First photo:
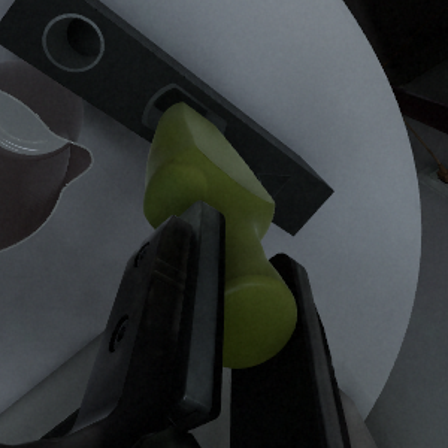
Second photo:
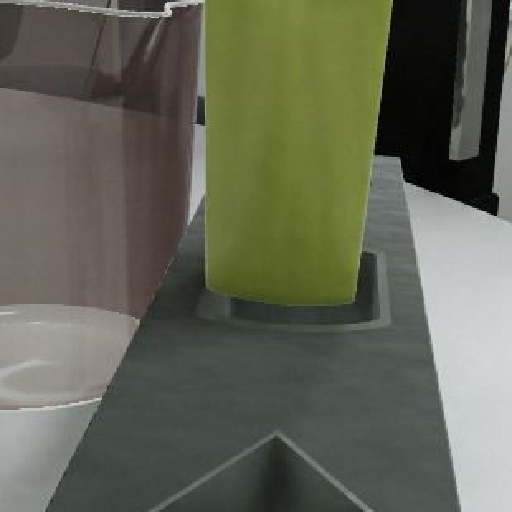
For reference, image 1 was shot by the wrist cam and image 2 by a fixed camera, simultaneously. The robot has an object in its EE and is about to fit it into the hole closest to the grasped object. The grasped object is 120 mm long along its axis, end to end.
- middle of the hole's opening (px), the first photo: (185,122)
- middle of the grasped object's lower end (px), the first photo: (187,129)
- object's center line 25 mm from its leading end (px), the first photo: (192,145)
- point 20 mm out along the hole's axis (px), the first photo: (189,136)
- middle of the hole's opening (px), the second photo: (299,279)
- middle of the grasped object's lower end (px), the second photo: (285,277)
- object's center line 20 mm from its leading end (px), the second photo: (293,153)
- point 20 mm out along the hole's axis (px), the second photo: (302,158)
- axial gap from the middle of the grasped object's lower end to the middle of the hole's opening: 1.2 mm
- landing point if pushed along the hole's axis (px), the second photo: (285,284)
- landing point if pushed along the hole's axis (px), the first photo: (187,128)
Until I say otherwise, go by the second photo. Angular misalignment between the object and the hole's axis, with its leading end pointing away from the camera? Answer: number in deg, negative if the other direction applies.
-3
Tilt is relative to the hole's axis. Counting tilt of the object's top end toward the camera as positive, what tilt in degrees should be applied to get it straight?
3°
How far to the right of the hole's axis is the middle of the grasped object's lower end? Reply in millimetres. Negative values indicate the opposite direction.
-2.3
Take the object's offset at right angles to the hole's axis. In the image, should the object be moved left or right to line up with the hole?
Right
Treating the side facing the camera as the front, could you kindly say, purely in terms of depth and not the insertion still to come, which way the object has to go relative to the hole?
Toward the back
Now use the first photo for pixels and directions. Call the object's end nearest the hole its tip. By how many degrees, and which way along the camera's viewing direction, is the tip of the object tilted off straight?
3° away from the camera
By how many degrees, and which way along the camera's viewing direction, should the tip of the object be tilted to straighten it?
3° toward the camera
